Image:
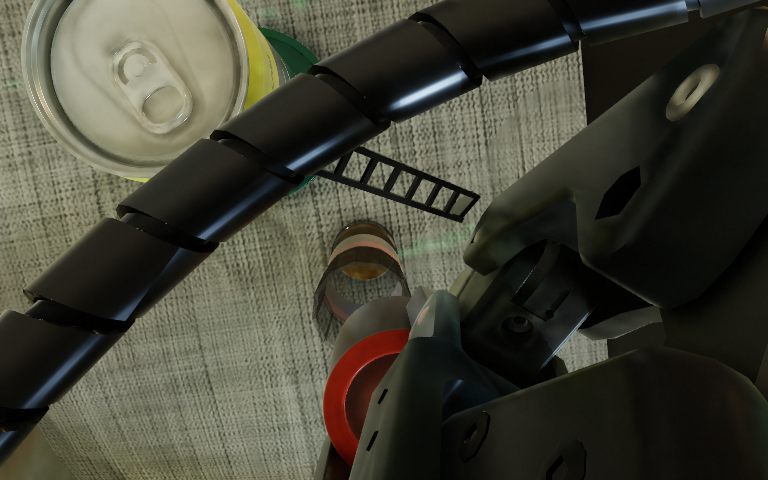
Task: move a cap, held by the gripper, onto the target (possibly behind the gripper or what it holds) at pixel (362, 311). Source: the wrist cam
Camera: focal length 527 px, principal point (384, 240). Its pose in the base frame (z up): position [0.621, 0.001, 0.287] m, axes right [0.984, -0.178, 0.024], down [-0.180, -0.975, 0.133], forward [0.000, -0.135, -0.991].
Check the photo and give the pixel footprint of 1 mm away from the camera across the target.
3.0
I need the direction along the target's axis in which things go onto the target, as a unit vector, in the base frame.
[0.00, 0.00, -1.00]
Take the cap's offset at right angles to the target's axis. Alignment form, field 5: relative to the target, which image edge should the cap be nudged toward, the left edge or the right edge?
Left edge
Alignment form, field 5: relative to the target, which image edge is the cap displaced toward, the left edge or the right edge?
Right edge
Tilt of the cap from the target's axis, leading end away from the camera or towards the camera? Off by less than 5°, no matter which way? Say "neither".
neither
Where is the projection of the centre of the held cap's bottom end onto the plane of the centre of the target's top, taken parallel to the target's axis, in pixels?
(395, 344)
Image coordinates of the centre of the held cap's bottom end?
(397, 358)
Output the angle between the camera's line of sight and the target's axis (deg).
15.4°
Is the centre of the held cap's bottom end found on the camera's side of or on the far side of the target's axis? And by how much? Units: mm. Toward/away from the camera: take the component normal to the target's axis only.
Far side, 11.7 mm
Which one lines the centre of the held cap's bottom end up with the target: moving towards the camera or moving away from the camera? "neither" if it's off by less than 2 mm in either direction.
Towards
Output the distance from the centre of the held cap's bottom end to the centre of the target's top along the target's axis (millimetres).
12.6 mm
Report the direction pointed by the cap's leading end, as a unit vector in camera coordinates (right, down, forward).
[0.00, -0.07, 1.00]
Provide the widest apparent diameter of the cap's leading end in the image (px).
128 px
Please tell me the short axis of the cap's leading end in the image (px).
124 px
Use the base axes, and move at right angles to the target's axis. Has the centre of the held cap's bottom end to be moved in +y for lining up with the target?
Yes
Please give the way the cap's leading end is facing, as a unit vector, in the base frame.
[0.01, -0.07, -1.00]
